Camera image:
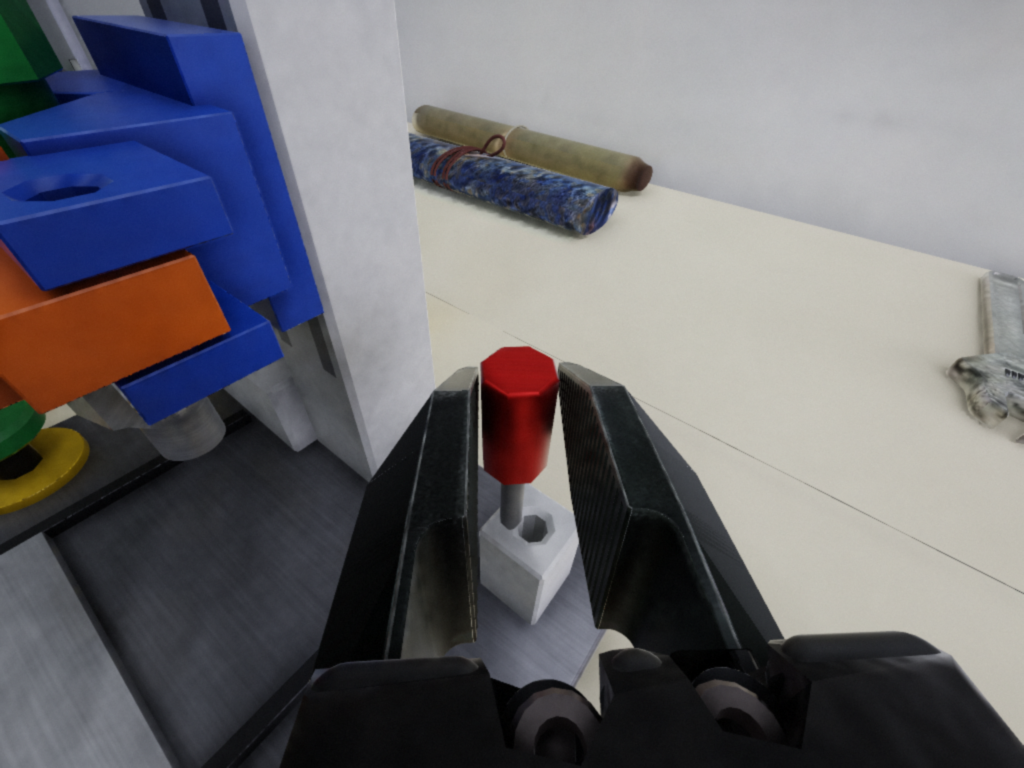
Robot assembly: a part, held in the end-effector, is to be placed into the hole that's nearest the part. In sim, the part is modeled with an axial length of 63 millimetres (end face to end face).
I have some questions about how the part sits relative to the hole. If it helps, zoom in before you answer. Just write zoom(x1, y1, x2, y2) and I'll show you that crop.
zoom(410, 450, 570, 610)
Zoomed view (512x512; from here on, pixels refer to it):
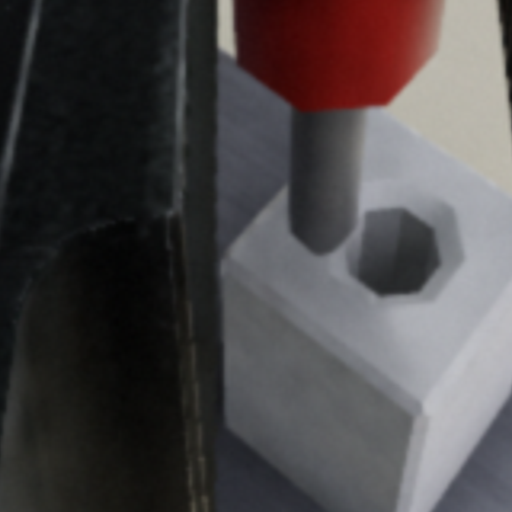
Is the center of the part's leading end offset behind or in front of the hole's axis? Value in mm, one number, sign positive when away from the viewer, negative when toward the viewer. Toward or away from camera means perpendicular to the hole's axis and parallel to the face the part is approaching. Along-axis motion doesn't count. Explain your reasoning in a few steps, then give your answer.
Bottom at [320, 244], hole at [392, 240]
Gap along the axis ≈ 2.9 mm
Pushed straight in, it lands at [319, 259]
Its miss has a component of 29.2 px toward the viewer
Scale that way ≈ 9.73 px/mm
Offset = 29.2 / 9.73 = 3.0 mm
So: -3.0
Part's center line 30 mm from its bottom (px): [331, 54]
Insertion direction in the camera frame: [-0.04, 0.74, 0.68]
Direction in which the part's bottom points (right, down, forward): [-0.03, 0.72, 0.69]
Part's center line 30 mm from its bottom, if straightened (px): [335, 47]
